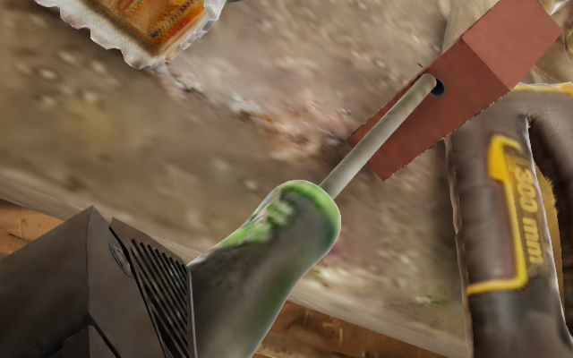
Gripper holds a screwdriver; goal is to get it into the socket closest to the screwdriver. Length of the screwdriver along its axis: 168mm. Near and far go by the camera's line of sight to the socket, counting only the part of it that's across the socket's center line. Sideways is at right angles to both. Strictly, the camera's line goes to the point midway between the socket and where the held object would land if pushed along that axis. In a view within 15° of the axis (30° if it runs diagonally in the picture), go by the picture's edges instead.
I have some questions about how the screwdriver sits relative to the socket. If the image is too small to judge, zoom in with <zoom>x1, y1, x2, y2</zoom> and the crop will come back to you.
<zoom>360, 40, 460, 140</zoom>
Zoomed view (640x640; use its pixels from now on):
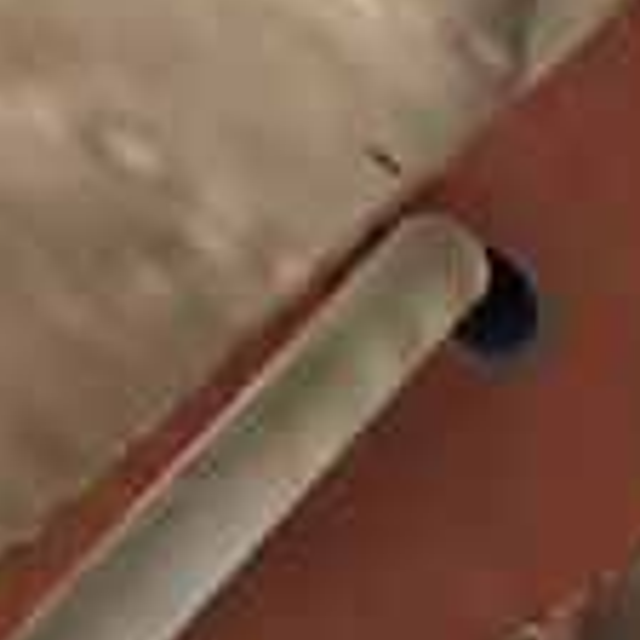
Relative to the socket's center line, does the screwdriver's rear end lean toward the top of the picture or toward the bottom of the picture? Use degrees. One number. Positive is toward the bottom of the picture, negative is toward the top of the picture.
+1
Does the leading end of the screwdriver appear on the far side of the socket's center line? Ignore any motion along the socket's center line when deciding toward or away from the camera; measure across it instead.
No
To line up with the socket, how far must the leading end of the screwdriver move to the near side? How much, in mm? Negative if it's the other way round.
-1.9
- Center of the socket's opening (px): [481, 300]
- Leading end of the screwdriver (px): [446, 254]
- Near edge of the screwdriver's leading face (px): [476, 224]
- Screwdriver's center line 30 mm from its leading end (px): [153, 552]
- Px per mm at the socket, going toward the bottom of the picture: 19.0
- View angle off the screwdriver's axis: 40°
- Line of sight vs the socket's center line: 41°
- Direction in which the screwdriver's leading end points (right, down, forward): [0.60, -0.56, 0.58]
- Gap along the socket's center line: 1.7 mm
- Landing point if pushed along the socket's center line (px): [461, 239]
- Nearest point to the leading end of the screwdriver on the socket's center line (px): [466, 315]
